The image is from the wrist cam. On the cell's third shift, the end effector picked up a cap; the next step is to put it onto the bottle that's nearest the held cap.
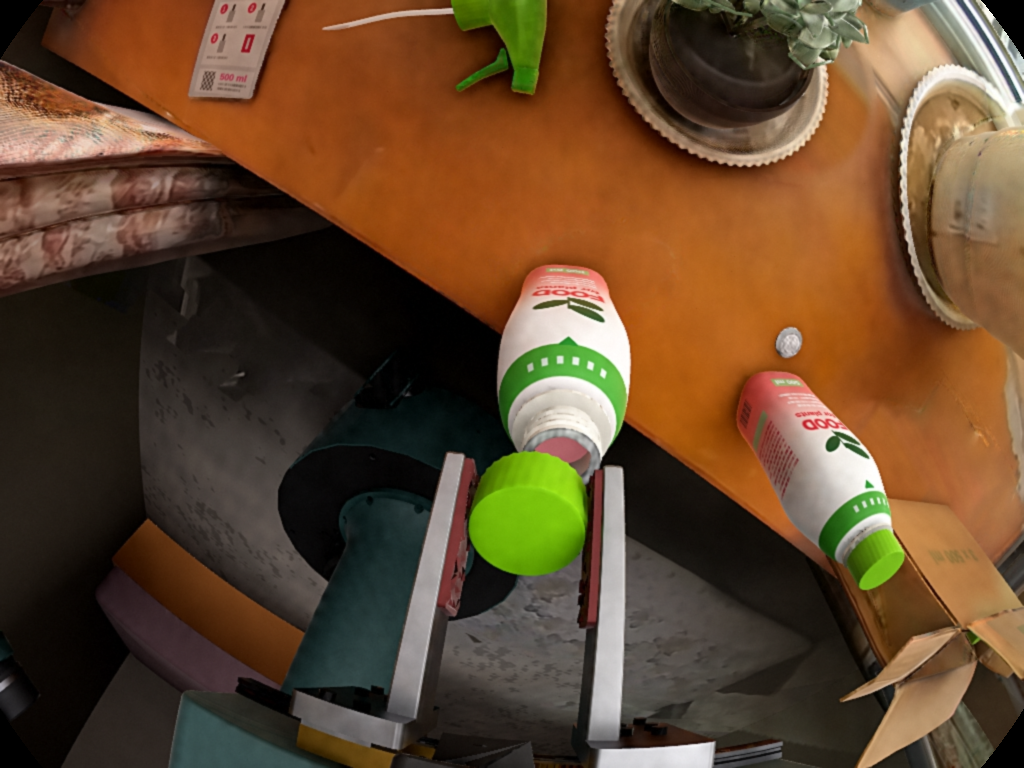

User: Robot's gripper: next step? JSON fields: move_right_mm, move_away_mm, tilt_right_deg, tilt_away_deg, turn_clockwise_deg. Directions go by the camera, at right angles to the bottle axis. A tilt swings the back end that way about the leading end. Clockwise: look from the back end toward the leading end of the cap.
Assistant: {"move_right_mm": 7.7, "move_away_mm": -1.4, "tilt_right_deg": 1, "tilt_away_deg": 8, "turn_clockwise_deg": 0}

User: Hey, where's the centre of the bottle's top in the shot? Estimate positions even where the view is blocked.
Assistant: (560, 461)

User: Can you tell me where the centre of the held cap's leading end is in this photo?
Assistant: (531, 499)

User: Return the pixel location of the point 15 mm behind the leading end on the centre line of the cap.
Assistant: (526, 532)

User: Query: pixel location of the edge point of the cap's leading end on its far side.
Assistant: (528, 541)

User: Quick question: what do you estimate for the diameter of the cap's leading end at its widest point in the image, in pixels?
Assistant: 111 px

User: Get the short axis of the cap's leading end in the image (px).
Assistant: 90 px

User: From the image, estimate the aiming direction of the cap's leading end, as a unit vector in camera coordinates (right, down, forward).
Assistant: [0.13, -0.32, 0.94]

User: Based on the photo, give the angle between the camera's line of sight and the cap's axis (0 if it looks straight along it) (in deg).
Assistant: 35°

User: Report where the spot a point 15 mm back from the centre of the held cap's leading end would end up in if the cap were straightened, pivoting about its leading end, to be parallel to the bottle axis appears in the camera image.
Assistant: (526, 538)

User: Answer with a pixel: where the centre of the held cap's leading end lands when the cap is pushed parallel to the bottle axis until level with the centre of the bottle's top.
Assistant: (536, 463)
